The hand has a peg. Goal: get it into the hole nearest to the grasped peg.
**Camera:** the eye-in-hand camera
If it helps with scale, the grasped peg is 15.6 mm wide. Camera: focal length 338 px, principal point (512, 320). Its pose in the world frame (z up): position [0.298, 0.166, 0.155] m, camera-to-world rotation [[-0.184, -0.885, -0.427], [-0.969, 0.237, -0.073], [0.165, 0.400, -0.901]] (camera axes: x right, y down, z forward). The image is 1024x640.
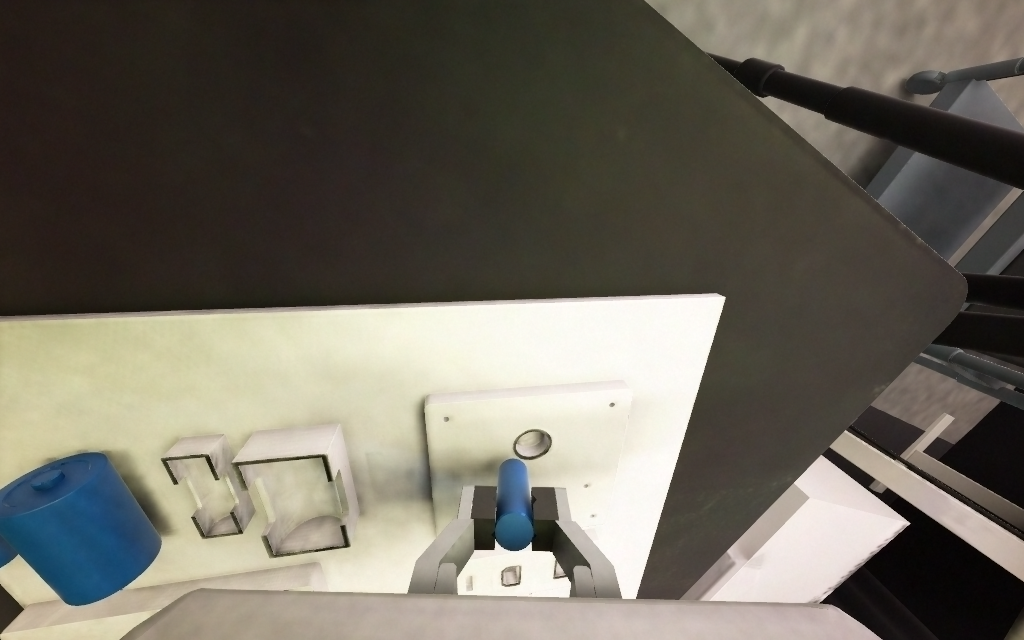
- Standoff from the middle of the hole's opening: 11.0 mm
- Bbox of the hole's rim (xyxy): [516, 431, 548, 457]
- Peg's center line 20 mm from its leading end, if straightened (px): (520, 506)

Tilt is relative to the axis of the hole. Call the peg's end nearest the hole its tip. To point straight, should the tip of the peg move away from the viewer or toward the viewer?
toward

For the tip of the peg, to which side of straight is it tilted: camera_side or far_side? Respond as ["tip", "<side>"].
["tip", "far_side"]
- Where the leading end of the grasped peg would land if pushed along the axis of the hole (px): (509, 456)

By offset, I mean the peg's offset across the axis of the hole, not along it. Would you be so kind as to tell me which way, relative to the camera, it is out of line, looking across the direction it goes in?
Away from the camera

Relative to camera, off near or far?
Far

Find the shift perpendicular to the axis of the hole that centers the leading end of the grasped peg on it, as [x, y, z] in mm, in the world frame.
[4.3, -13.8, 0.0]

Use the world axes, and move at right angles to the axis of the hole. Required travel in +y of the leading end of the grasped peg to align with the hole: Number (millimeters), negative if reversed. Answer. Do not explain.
-13.8

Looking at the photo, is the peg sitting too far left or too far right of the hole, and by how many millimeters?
Too far left, 13.9 mm

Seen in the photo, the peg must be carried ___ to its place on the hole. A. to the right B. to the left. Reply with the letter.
A

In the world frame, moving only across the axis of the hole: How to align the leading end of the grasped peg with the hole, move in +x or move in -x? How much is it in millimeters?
4.3 mm +x
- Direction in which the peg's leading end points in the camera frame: [-0.01, -0.01, 1.00]
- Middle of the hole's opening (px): (532, 444)

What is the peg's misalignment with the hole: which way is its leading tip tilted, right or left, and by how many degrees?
Right, 4 degrees

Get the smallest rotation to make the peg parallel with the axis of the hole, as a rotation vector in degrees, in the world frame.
[4, -25, 0]
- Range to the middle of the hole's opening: 20.1 cm
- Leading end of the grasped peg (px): (513, 472)
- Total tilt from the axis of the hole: 25 deg
